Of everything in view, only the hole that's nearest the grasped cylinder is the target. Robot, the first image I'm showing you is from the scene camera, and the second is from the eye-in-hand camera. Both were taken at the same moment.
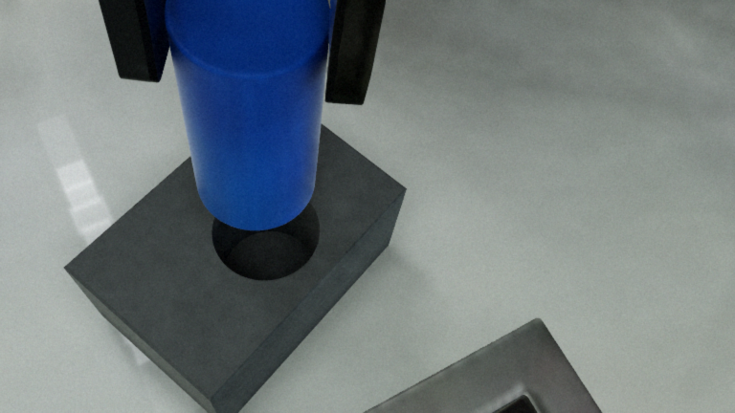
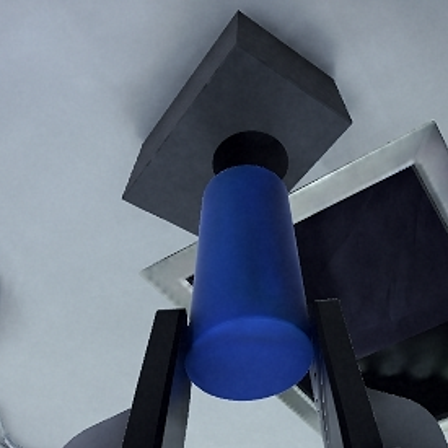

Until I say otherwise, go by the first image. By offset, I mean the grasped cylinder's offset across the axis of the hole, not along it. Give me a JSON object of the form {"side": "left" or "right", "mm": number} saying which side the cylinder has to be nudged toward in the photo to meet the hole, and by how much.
{"side": "right", "mm": 1.5}
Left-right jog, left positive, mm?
-1.5 mm
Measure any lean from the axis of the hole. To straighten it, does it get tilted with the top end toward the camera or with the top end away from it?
Top toward
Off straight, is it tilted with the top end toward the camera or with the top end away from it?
Top away
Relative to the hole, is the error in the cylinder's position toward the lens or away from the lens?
Away from the lens
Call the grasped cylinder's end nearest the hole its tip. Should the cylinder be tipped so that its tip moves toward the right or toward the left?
Its tip should move toward the right.
